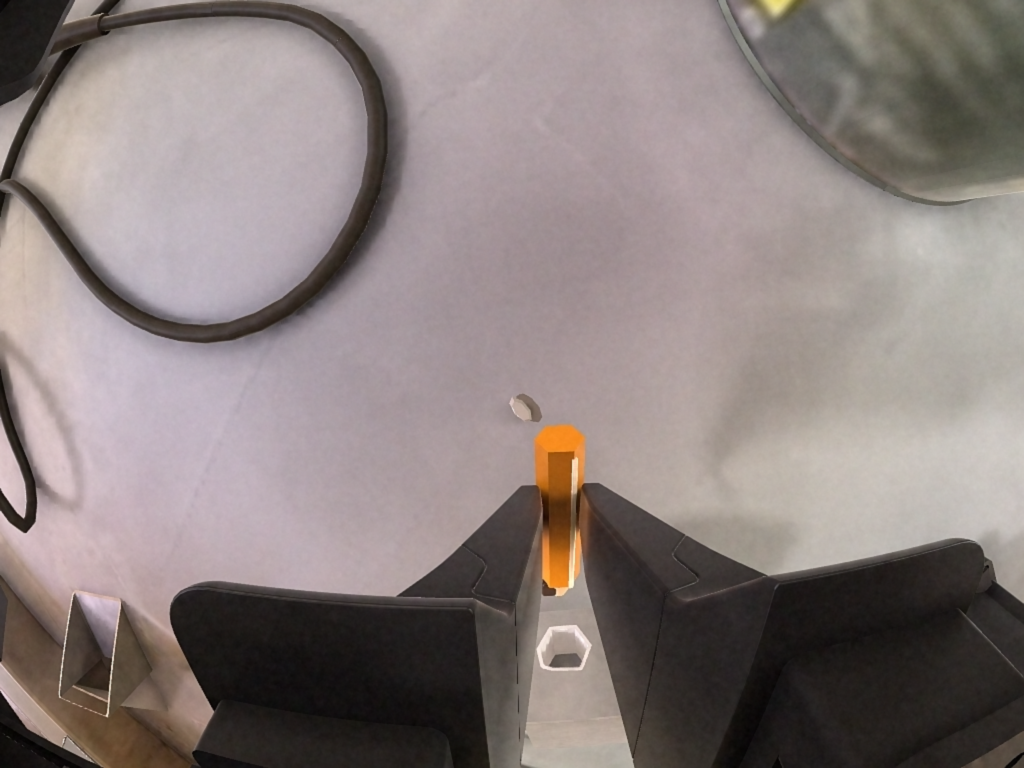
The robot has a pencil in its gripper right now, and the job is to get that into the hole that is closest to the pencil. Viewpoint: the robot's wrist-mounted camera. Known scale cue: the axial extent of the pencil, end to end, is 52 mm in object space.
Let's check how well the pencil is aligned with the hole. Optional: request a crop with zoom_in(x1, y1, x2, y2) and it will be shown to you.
zoom_in(440, 470, 670, 700)
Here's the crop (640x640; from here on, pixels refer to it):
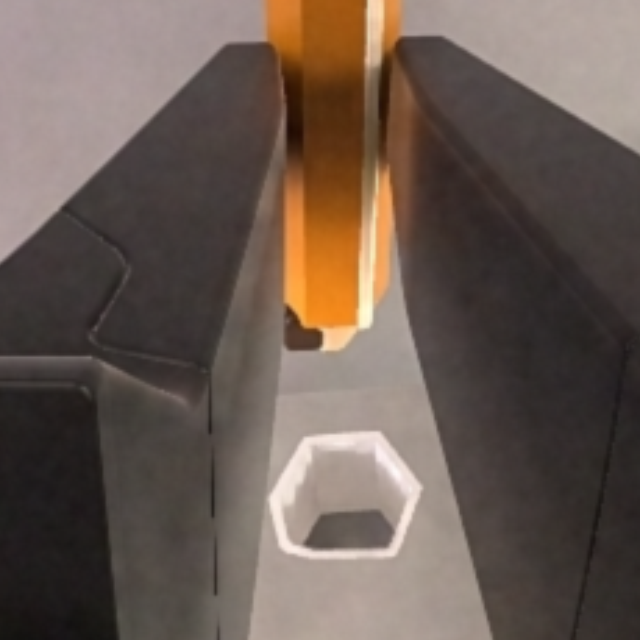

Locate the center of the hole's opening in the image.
(344,497)

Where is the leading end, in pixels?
(330,353)

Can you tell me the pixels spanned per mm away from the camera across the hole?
9.0

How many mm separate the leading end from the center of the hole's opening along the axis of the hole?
15.5 mm

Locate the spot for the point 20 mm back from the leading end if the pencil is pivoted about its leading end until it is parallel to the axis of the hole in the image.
(317,243)

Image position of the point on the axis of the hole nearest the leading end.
(337,435)

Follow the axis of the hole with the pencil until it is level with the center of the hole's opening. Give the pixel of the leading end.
(338,422)

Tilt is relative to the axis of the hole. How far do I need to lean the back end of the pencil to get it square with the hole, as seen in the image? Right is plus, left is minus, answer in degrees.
-4°

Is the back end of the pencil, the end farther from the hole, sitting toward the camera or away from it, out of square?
Away from it

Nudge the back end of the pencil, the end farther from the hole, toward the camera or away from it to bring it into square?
Toward the camera

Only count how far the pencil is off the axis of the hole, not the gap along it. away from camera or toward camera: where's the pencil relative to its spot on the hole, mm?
away from camera, 8.7 mm

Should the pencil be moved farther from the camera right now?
No
